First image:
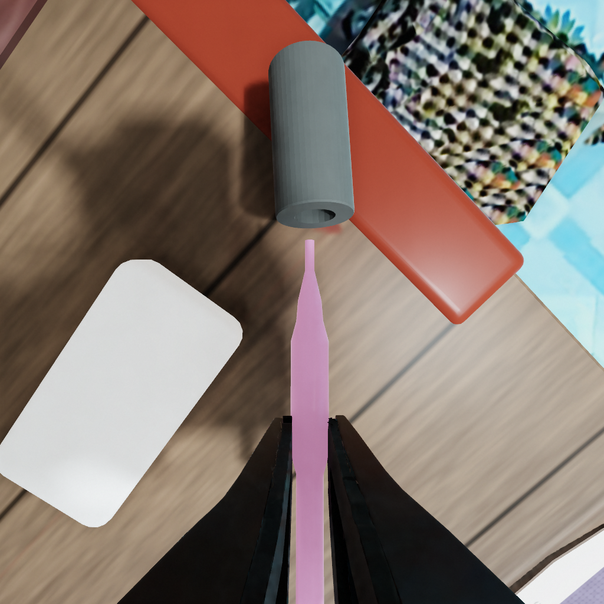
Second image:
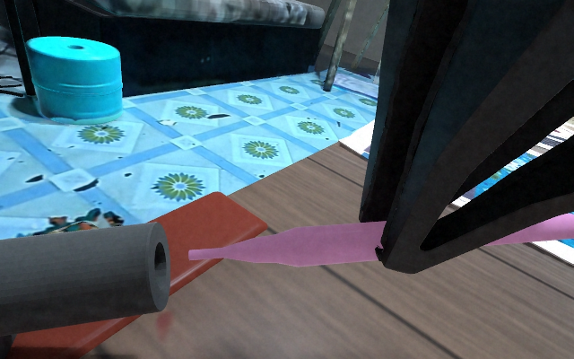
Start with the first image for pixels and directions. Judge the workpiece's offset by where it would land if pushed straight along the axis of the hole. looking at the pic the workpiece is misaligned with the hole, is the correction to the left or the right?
to the right
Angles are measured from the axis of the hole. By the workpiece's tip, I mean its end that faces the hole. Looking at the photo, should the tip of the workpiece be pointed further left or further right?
It should be pointed further left.
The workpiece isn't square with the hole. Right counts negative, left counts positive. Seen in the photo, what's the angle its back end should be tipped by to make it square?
-3°
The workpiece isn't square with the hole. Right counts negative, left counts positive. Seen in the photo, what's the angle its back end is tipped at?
3°
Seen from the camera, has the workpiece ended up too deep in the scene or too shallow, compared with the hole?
Too shallow
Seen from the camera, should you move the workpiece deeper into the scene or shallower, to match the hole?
Deeper
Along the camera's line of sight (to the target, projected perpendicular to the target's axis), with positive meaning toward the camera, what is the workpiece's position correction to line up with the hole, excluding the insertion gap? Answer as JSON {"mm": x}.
{"mm": -4.8}
